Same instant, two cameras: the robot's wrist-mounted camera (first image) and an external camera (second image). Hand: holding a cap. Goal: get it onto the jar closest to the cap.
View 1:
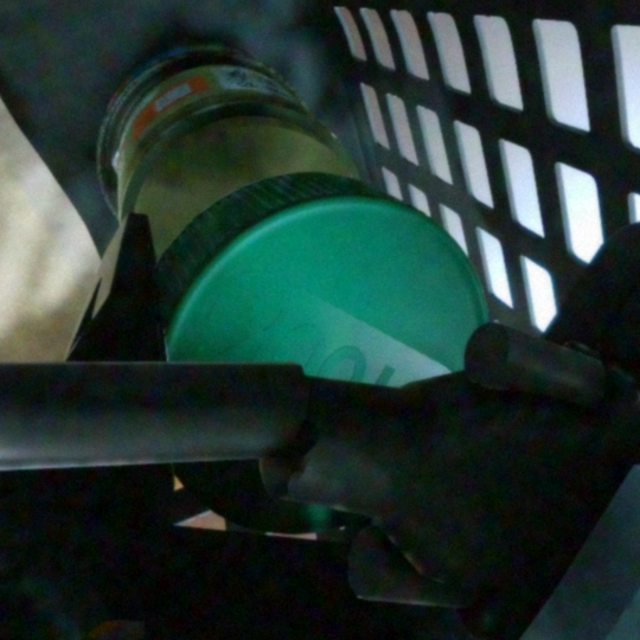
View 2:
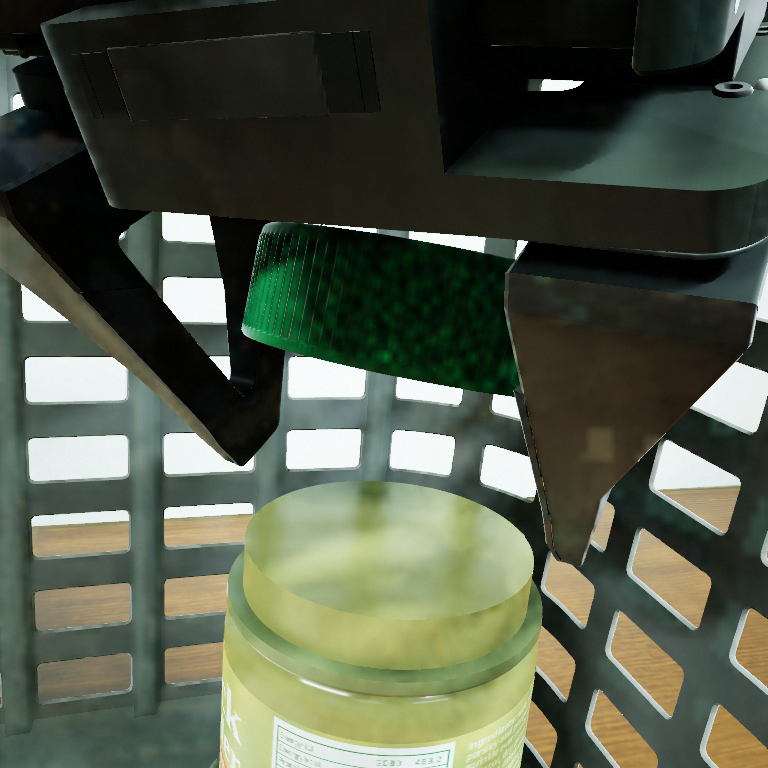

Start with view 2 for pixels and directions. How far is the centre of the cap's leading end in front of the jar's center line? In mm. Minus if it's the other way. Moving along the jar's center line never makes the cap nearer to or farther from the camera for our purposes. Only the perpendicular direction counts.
4.0
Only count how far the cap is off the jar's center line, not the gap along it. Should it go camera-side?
No.
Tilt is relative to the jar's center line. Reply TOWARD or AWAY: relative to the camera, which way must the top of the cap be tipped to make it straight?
TOWARD
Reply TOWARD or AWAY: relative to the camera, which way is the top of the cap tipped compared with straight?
AWAY
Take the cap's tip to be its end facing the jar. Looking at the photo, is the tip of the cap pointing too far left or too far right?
It's pointing too far left.
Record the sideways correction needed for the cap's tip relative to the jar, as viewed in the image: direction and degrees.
Right, 6.0°
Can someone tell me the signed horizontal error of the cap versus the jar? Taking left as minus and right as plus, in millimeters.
+3.0 mm
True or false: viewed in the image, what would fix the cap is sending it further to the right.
False
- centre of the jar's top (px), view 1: (255, 241)
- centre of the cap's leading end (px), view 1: (299, 333)
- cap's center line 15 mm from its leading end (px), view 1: (326, 362)
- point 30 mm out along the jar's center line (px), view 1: (278, 296)
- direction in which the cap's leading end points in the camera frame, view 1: [-0.35, -0.21, 0.91]
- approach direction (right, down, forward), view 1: [-0.24, -0.37, 0.90]
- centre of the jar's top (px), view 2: (389, 536)
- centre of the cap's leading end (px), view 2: (419, 362)
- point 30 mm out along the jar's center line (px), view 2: (401, 398)
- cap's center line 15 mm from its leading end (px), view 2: (435, 284)
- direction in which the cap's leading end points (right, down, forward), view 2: [-0.18, 0.98, 0.12]
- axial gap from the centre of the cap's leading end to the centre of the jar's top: 38.5 mm
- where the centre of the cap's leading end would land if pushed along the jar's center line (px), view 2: (403, 546)
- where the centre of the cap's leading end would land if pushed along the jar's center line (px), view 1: (266, 255)
